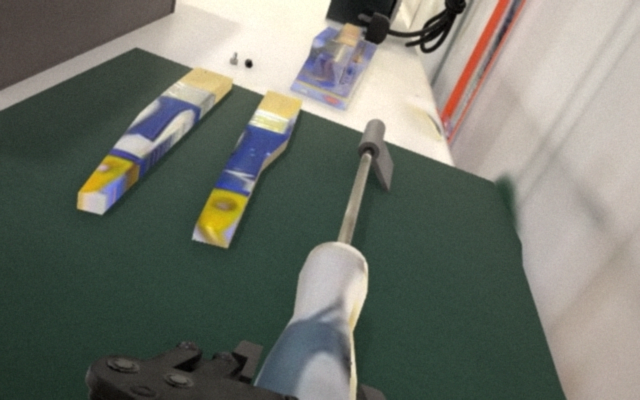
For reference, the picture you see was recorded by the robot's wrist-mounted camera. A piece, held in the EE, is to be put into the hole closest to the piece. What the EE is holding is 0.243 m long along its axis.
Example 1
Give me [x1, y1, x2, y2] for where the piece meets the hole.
[320, 100, 420, 200]
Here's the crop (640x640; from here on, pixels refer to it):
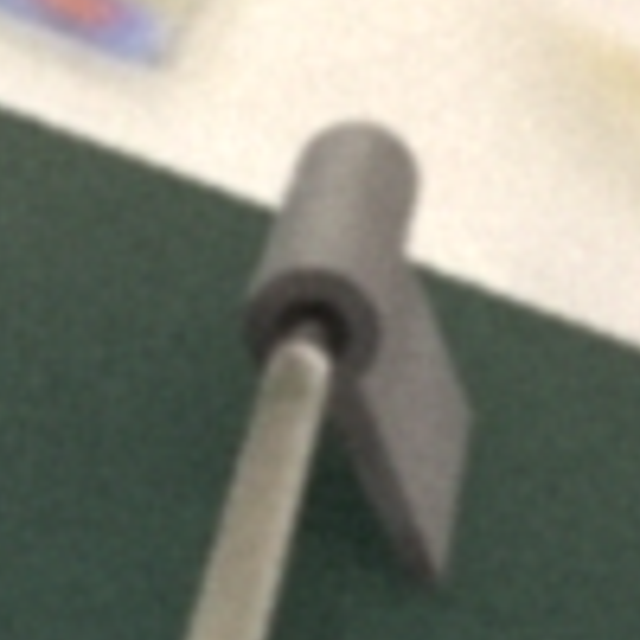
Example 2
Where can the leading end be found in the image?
(310,329)
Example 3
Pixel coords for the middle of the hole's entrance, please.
(311,331)
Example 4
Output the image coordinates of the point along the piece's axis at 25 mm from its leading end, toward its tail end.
(283,440)
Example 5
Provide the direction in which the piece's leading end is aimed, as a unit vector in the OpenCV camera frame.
[0.19, -0.50, 0.85]
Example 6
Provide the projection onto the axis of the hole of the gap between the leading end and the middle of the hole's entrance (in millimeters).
3.1
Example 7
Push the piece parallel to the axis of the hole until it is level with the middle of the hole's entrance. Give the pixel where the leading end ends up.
(313,317)
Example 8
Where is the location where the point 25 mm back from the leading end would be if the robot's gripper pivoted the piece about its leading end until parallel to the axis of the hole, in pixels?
(278,434)
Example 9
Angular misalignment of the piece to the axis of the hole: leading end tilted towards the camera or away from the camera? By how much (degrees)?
1 deg towards
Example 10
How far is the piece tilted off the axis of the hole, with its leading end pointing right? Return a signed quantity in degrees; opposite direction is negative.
-1
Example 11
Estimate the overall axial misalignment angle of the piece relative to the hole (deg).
2
